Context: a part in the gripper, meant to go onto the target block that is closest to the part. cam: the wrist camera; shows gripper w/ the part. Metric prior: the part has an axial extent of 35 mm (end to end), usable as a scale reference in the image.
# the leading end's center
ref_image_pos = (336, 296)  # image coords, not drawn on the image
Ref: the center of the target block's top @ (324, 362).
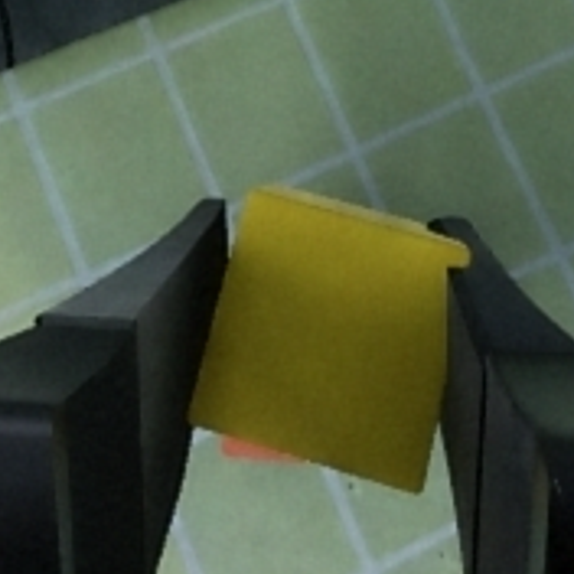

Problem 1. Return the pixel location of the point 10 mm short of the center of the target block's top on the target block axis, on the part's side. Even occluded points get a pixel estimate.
(328, 378)
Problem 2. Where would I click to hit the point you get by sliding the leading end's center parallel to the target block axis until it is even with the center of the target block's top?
(335, 293)
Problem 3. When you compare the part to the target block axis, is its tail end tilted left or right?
left
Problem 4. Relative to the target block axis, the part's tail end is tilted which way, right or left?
left
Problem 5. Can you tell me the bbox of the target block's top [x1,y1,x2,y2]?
[219, 255, 422, 474]
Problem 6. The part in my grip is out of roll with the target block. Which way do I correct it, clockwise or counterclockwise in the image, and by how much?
Counterclockwise, by 9°.
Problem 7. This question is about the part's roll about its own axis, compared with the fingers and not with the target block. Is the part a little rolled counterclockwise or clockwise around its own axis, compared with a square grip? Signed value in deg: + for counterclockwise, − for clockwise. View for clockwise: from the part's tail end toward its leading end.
-12
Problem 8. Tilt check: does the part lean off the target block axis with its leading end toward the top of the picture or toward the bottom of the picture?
down
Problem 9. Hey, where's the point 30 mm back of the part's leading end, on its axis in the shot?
(332, 329)
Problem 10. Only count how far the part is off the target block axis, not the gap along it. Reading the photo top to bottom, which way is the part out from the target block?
Toward the top
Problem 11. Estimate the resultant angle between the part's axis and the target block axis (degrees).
7°
